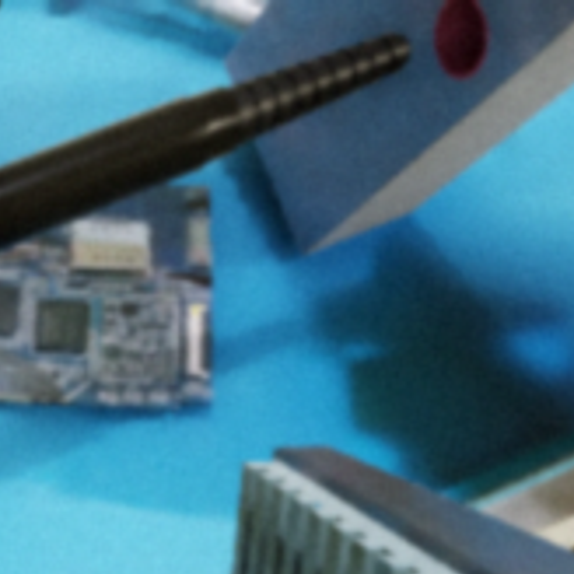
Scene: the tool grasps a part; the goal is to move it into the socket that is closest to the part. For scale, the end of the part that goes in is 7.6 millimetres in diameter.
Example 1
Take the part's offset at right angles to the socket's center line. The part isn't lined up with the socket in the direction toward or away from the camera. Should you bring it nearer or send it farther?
Nearer
